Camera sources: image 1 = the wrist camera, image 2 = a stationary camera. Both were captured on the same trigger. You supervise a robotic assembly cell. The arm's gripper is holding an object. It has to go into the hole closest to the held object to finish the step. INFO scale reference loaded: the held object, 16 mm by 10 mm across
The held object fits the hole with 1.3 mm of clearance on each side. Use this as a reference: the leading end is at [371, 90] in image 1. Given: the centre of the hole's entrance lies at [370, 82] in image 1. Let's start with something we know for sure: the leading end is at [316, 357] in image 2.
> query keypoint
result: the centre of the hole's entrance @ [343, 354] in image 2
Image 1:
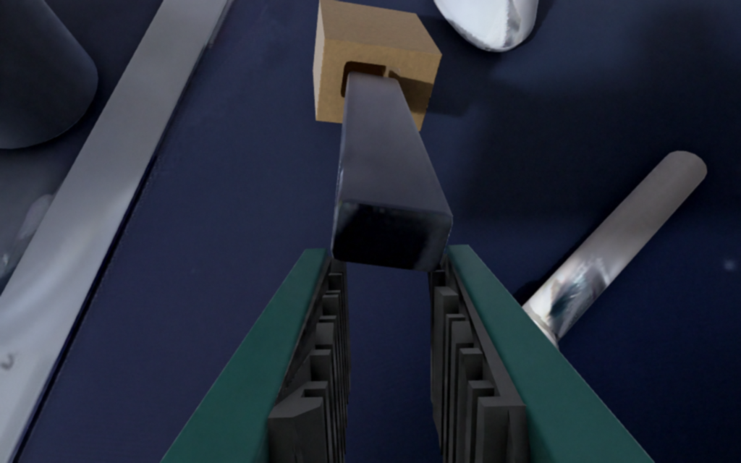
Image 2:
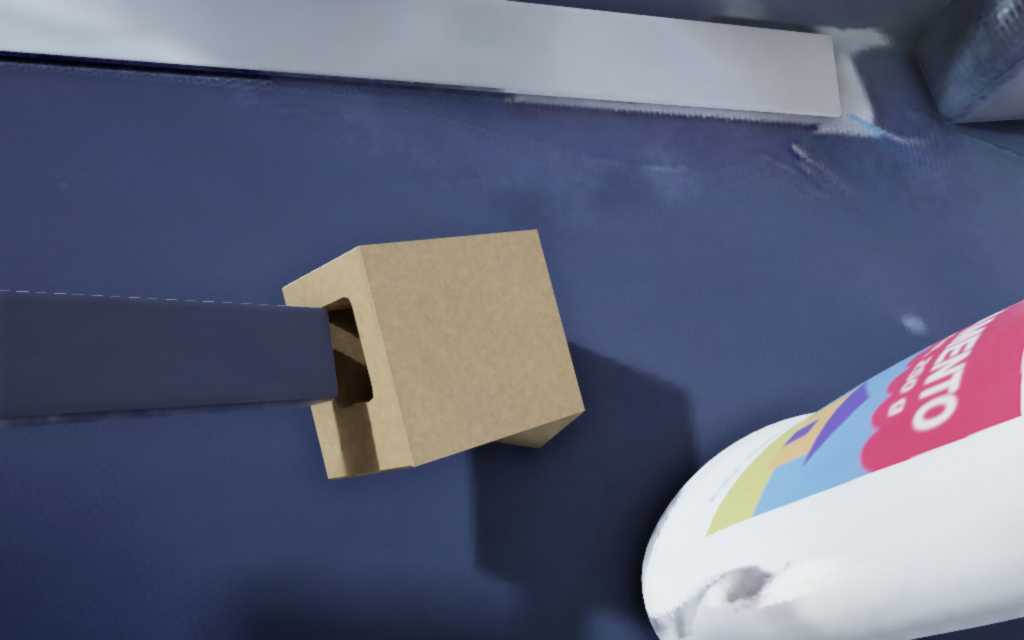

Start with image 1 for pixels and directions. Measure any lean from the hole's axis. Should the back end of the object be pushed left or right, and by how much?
Right, 1.7°
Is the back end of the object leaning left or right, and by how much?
Left, 1.7°
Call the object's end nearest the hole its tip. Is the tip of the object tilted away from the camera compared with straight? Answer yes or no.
yes
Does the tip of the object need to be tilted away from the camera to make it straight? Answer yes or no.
no
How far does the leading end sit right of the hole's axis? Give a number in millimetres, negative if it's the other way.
-0.4
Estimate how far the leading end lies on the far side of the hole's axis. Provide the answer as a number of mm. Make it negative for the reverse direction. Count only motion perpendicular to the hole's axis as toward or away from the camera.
0.1
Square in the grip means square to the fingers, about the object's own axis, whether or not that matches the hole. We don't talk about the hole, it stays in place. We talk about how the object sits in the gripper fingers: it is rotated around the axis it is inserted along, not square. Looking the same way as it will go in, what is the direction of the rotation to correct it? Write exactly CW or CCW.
CCW
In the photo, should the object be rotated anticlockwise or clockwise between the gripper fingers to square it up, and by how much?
It should be rotated 12.0° anticlockwise between the fingers.
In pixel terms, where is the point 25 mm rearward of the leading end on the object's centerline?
[374, 111]
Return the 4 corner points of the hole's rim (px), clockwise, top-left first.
[345, 60], [401, 67], [393, 103], [339, 97]
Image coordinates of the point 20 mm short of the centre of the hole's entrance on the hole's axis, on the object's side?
[378, 111]
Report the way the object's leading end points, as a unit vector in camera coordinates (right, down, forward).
[-0.03, -0.51, 0.86]
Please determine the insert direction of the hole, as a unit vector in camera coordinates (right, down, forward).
[-0.12, -0.67, 0.73]
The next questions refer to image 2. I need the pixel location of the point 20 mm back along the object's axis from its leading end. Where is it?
[212, 358]
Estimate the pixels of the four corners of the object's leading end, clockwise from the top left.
[292, 318], [329, 305], [341, 398], [303, 408]
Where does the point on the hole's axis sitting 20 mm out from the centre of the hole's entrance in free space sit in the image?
[235, 375]
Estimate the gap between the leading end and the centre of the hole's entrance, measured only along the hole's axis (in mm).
5.2
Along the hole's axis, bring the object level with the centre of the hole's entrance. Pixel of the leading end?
[342, 352]
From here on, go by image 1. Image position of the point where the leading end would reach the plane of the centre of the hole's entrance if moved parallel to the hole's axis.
[369, 83]
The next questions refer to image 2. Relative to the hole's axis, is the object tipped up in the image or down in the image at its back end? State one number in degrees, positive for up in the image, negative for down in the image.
8.2
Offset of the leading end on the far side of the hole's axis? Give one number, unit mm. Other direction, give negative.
0.3
